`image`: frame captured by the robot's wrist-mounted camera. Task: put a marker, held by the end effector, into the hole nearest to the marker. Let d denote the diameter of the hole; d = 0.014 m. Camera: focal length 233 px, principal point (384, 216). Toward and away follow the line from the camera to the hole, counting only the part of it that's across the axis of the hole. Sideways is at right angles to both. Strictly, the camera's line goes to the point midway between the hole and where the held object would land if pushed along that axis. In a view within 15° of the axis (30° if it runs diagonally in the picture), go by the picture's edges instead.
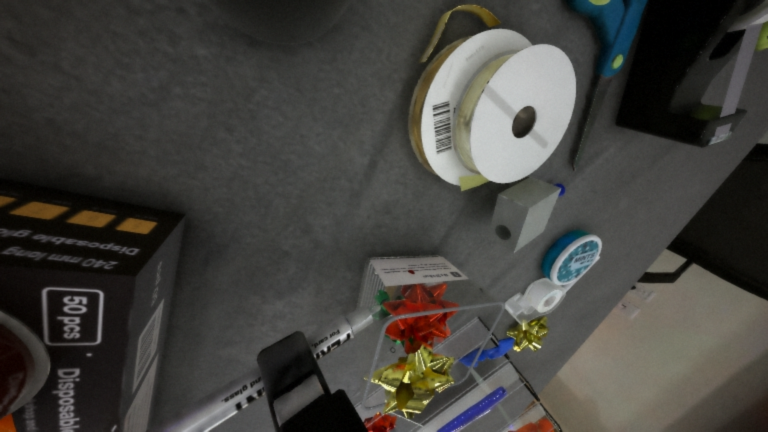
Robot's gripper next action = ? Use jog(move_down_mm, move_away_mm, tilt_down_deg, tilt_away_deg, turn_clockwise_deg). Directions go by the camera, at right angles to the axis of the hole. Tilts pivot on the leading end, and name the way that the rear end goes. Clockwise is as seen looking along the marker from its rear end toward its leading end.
jog(2.8, 4.7, 1, 5, 0)
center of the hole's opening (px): (502, 232)
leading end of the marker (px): (380, 306)
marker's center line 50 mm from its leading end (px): (298, 356)
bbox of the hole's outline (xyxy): [495, 224, 510, 240]
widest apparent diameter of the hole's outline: 18 px
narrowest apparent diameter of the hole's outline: 13 px
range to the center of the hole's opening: 22.0 cm
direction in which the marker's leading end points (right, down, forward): [0.82, -0.32, 0.48]
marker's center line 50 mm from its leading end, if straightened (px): (299, 358)
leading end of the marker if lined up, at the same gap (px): (381, 311)
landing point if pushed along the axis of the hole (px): (504, 227)
